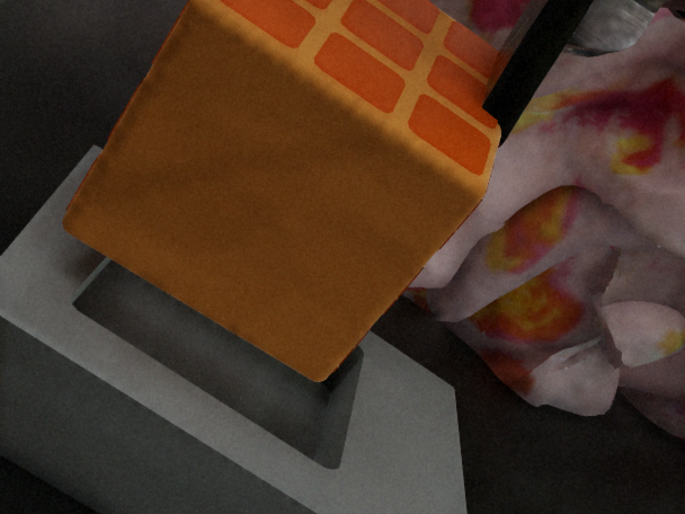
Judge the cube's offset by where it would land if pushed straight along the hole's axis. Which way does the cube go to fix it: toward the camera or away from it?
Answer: Toward the camera, 3 mm.
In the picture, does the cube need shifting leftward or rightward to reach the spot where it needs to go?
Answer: It needs shifting rightward.
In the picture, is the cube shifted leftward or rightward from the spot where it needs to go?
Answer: It's shifted leftward.
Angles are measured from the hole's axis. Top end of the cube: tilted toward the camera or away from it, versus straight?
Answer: Toward
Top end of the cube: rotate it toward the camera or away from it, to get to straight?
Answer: Away
